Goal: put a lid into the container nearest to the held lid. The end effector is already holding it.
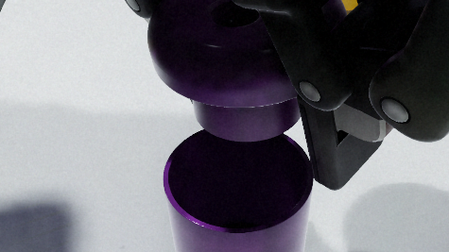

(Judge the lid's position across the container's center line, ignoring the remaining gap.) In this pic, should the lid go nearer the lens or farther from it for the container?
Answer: Nearer
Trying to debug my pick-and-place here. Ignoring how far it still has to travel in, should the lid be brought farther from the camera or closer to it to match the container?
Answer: Closer
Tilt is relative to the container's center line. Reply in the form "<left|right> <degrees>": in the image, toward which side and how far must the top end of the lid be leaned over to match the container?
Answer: right 2
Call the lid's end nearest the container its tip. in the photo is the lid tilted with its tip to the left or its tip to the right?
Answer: right
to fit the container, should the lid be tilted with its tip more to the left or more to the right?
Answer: left
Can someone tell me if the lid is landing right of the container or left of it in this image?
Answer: It's landing right of it.
